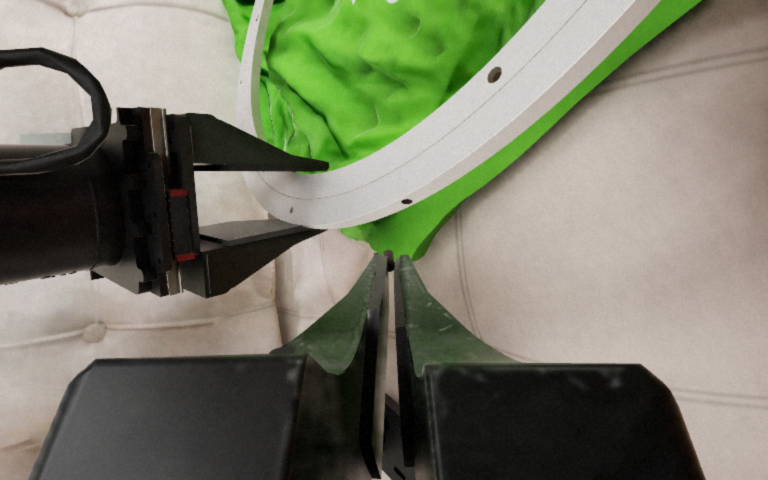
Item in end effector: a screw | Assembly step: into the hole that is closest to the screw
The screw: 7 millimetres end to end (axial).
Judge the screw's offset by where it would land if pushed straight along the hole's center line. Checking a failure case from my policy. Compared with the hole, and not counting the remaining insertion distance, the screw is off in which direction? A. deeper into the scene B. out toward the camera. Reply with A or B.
B
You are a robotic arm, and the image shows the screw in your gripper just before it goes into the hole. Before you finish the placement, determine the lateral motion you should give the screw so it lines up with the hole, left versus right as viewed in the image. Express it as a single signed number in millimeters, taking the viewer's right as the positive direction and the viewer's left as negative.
+8 mm
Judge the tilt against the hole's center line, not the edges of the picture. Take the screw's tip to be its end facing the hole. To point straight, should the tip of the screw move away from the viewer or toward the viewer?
toward
